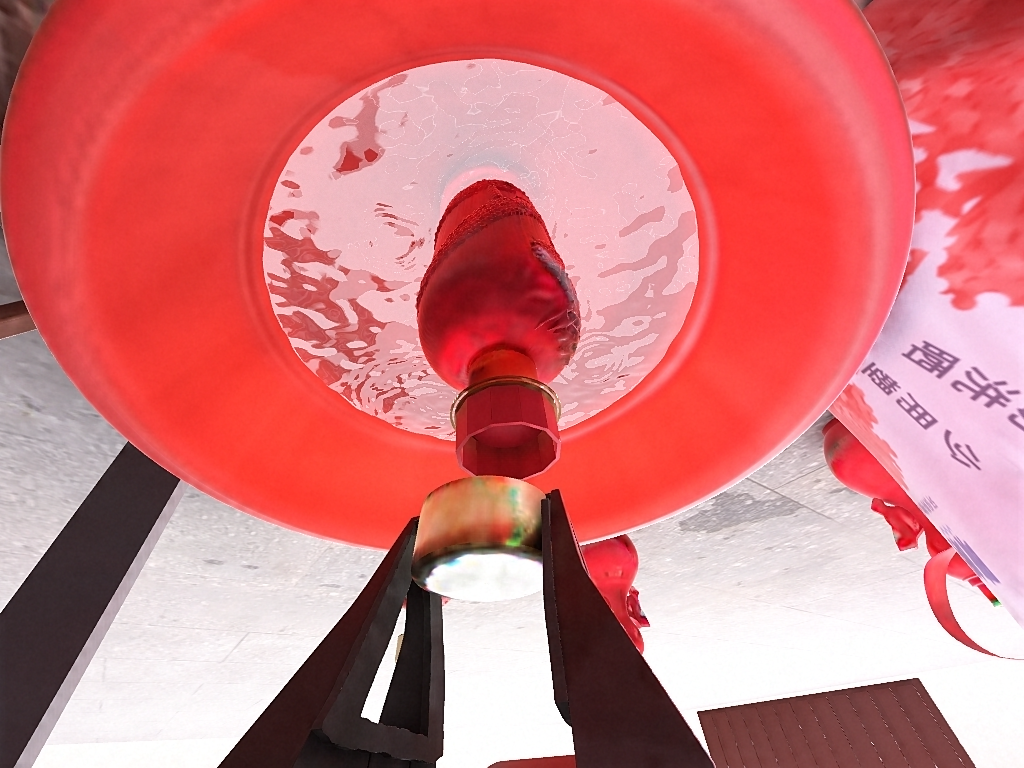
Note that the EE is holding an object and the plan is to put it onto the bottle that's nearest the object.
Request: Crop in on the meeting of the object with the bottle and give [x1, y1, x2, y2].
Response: [410, 390, 640, 620]
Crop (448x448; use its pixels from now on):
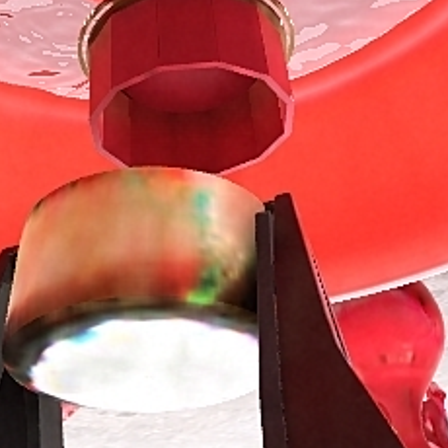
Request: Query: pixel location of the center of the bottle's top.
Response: x=192, y=127
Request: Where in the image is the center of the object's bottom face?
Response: x=149, y=235
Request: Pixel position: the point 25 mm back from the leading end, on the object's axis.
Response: x=149, y=380
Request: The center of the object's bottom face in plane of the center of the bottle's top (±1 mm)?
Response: No
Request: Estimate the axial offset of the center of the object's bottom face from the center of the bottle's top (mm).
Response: 18.5 mm
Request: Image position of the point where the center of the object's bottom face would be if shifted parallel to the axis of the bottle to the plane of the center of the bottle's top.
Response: x=146, y=148
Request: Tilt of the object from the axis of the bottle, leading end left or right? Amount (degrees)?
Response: Right, 2 degrees
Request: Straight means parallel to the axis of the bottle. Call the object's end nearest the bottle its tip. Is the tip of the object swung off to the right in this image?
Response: Yes.
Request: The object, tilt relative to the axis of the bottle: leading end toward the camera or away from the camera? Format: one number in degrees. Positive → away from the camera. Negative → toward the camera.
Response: 3
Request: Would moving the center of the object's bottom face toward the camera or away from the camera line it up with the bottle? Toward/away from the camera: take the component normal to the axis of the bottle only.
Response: Toward
